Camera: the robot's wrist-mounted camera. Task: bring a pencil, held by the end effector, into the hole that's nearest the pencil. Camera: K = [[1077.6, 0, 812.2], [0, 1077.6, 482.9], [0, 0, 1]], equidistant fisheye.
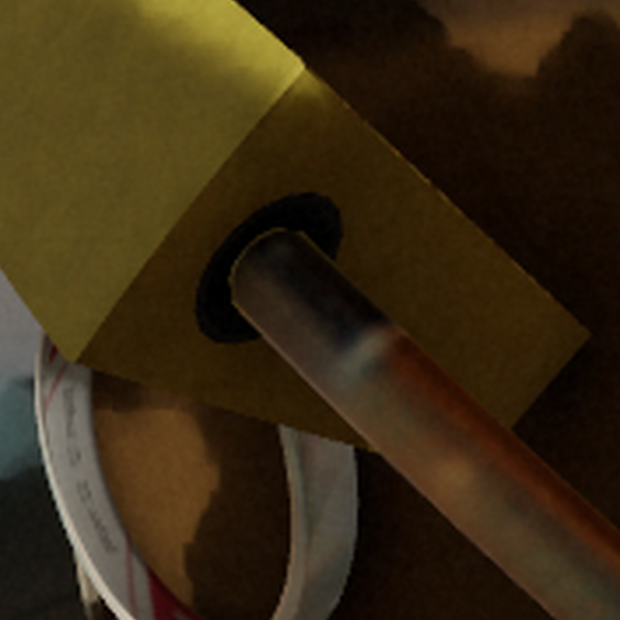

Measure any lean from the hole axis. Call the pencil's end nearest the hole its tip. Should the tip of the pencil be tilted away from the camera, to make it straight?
Yes
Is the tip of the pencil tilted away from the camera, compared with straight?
No
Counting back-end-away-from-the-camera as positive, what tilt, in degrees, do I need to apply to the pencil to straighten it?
-8 degrees
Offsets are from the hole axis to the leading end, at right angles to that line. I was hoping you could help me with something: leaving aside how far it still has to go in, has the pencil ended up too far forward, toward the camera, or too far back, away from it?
forward
